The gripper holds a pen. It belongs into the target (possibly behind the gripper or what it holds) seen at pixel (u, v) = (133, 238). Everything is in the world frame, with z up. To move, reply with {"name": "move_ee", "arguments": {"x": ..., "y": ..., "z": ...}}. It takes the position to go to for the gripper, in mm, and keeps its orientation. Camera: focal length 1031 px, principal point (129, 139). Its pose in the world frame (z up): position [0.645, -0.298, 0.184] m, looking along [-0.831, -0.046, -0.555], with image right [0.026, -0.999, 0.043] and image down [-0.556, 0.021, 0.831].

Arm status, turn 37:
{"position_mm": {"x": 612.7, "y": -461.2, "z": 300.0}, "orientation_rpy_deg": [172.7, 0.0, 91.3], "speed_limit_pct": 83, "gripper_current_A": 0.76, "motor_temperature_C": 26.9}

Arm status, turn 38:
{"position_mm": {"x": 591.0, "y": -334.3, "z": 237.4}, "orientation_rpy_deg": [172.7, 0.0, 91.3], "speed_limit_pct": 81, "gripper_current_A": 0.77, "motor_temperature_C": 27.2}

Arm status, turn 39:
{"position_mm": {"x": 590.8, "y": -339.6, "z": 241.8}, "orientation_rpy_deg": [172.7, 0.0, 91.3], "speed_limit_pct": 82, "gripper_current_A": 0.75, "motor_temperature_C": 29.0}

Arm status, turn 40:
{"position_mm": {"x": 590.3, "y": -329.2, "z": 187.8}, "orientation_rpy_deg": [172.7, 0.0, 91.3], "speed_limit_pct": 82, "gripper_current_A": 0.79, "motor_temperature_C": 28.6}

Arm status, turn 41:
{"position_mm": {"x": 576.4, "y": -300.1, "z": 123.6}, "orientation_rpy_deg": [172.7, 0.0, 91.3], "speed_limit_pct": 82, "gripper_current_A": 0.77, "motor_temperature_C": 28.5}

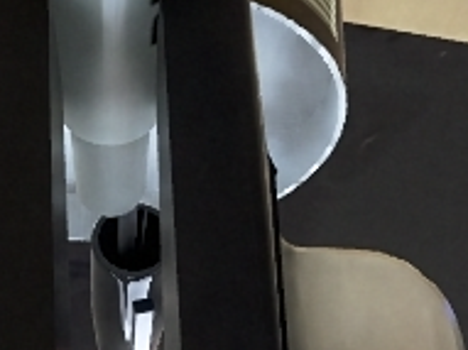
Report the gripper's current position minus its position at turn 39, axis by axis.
{"x": -14.4, "y": 39.5, "z": -118.2}
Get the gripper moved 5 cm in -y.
{"name": "move_ee", "arguments": {"x": 576.4, "y": -350.1, "z": 123.6}}
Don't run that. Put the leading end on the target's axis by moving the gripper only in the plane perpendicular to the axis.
{"name": "move_ee", "arguments": {"x": 576.4, "y": -303.8, "z": 121.2}}
